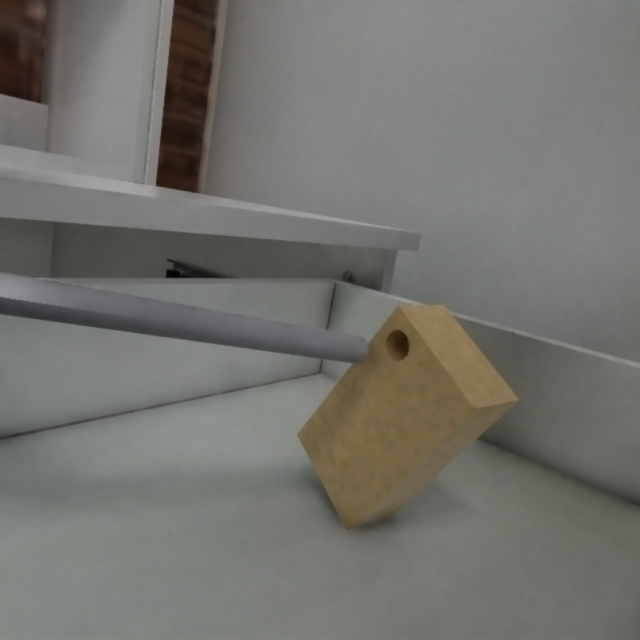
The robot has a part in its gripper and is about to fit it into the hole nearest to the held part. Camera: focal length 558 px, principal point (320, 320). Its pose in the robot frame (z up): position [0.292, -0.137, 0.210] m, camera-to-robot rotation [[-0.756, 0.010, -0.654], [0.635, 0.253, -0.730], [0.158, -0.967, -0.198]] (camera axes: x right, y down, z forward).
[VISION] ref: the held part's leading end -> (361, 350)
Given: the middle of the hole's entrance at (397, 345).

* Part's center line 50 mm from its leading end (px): (250, 332)
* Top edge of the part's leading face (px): (362, 336)
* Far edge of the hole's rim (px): (385, 346)
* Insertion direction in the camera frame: [0.76, -0.01, 0.65]
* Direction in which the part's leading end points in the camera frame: [0.80, 0.15, 0.58]
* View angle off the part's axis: 50 degrees
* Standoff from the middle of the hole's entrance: 11.2 mm
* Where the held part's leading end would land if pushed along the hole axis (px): (380, 349)
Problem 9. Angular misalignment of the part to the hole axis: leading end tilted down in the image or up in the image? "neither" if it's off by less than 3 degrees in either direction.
Down
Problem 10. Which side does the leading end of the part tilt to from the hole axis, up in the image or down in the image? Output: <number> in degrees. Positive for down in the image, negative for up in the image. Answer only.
10
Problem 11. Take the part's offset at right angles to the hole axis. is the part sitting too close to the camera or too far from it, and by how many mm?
too far from the camera, 9.0 mm
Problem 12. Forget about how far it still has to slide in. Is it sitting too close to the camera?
No
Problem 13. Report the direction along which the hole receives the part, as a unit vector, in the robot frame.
[-1.00, 0.00, 0.00]
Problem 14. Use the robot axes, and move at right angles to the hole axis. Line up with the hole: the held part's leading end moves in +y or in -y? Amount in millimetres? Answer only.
+y, 8.1 mm
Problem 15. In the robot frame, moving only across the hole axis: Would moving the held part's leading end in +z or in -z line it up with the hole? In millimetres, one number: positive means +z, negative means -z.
4.0
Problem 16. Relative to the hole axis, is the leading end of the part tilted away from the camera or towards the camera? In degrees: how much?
Towards, 4 degrees
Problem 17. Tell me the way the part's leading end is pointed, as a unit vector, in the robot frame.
[-0.98, 0.13, -0.13]
